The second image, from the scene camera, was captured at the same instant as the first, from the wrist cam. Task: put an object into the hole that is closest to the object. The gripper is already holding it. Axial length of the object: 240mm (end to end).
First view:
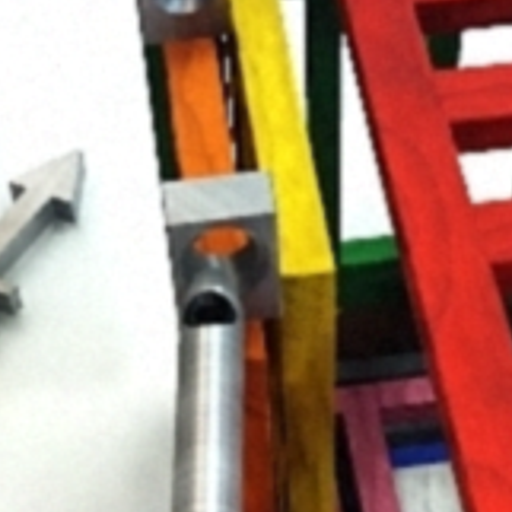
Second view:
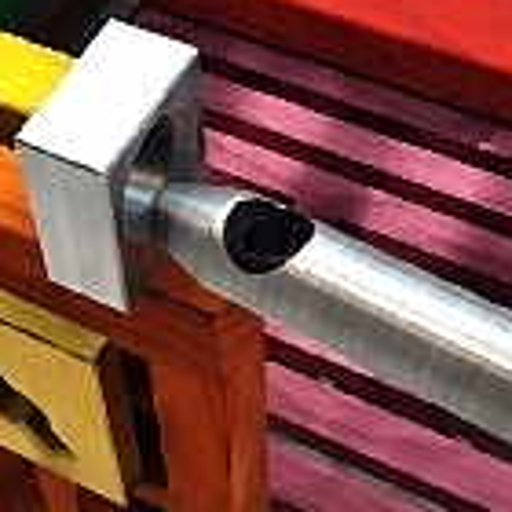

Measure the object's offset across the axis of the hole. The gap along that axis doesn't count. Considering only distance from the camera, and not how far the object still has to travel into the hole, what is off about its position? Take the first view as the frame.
It is too far from the camera

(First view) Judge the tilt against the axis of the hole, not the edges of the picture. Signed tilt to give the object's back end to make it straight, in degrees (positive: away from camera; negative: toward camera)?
+2.7°

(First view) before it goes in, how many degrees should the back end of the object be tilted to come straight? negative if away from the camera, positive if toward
-2.7°
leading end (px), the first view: (212, 280)
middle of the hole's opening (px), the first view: (225, 262)
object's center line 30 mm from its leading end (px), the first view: (208, 450)
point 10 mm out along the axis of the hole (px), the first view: (233, 316)
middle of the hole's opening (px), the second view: (159, 172)
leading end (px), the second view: (164, 208)
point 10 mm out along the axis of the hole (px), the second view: (275, 217)
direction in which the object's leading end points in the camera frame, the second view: [-0.78, -0.44, 0.45]
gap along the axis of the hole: 1 mm
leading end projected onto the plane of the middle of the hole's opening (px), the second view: (149, 202)
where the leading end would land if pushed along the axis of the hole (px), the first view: (211, 273)
